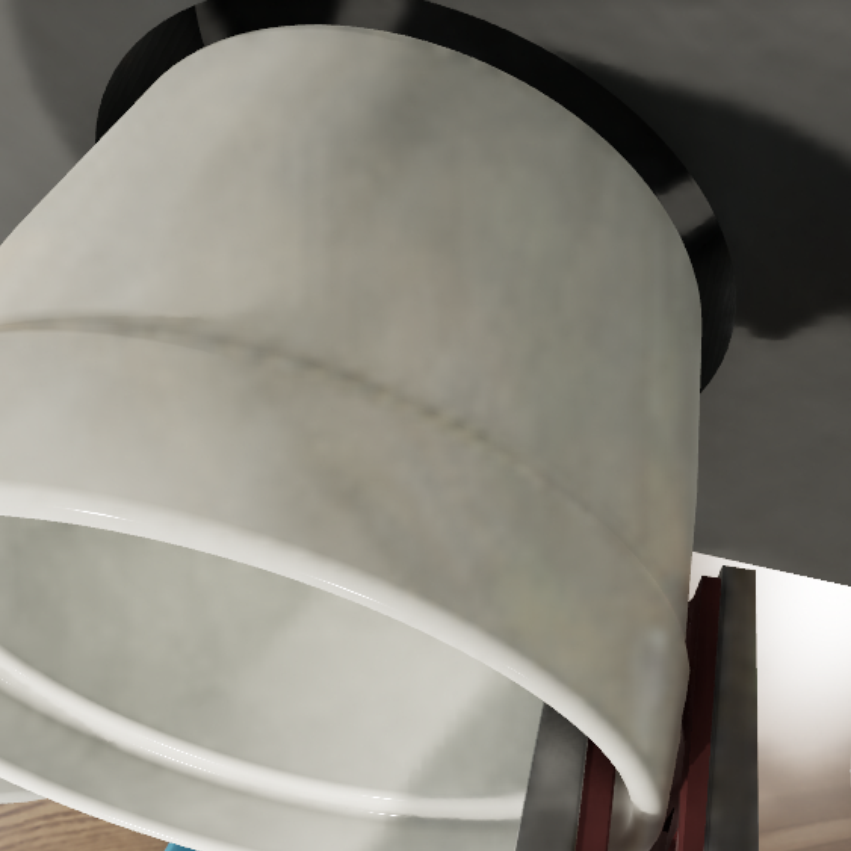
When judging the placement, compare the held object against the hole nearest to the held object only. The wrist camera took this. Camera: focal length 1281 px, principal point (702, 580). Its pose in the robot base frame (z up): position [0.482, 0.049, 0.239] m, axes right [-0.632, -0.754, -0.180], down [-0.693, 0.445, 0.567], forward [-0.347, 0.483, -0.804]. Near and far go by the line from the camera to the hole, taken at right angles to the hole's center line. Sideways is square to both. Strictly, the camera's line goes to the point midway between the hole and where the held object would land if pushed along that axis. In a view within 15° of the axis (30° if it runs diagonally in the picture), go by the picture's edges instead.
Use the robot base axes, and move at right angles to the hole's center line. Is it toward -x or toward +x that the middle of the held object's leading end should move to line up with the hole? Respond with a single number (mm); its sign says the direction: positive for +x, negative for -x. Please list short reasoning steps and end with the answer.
Move to the right ≈ 0.0 mm, along [-0.89, -0.41, -0.21]
Move further from the camera ≈ 4.2 mm, along [-0.32, 0.87, -0.36]
x: 0.0 × -0.89 + 4.2 × -0.32 = -1.3 mm
Final answer: -1.3
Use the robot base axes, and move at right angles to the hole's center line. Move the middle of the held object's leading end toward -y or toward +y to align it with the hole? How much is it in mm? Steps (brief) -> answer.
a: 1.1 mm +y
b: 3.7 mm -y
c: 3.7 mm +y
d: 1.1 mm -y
Move to the right ≈ 0.0 mm, along [-0.89, -0.41, -0.21]
Move further from the camera ≈ 4.2 mm, along [-0.32, 0.87, -0.36]
y: 0.0 × -0.41 + 4.2 × 0.87 = 3.7 mm
Final answer: c
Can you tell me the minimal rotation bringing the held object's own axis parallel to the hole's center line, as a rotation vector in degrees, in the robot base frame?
[0, -2, 0]
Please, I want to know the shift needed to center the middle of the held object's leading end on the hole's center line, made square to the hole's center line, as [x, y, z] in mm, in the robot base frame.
[-1.4, 3.6, -1.5]
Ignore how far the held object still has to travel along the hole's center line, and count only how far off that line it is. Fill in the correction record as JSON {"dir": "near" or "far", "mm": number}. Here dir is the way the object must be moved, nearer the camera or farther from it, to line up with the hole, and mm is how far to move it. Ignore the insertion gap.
{"dir": "far", "mm": 4.2}
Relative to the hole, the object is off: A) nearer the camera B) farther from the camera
A
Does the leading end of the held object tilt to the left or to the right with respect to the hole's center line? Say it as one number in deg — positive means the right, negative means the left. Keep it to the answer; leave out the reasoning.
2
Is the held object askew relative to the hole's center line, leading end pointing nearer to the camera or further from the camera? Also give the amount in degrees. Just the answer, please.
1° further
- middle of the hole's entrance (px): (423, 270)
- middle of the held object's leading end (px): (424, 267)
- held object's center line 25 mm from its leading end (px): (363, 424)
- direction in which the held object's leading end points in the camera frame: [0.17, -0.84, 0.51]
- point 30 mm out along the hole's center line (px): (358, 460)
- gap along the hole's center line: 3.0 mm
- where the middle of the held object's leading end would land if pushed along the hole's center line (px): (430, 249)
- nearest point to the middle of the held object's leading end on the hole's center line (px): (417, 287)
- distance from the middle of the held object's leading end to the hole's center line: 4.2 mm
